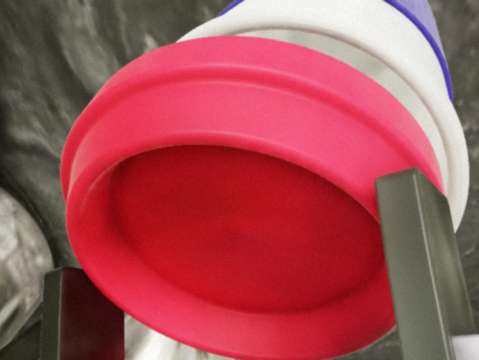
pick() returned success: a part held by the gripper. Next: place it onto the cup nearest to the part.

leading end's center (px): (250, 200)
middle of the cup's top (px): (281, 186)
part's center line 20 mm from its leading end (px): (233, 261)
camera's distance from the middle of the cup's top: 14.3 cm
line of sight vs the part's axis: 46 degrees
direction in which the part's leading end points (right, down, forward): [0.23, -0.69, 0.69]
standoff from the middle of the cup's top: 8.7 mm
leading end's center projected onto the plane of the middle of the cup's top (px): (258, 181)
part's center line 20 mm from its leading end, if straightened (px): (226, 250)
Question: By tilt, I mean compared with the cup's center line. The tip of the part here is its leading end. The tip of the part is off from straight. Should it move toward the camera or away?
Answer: away
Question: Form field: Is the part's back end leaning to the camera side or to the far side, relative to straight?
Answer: The back end leans 8° to the far side.
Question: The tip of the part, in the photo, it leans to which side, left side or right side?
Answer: left
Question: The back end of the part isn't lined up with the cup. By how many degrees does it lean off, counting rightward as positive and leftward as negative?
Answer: +7°
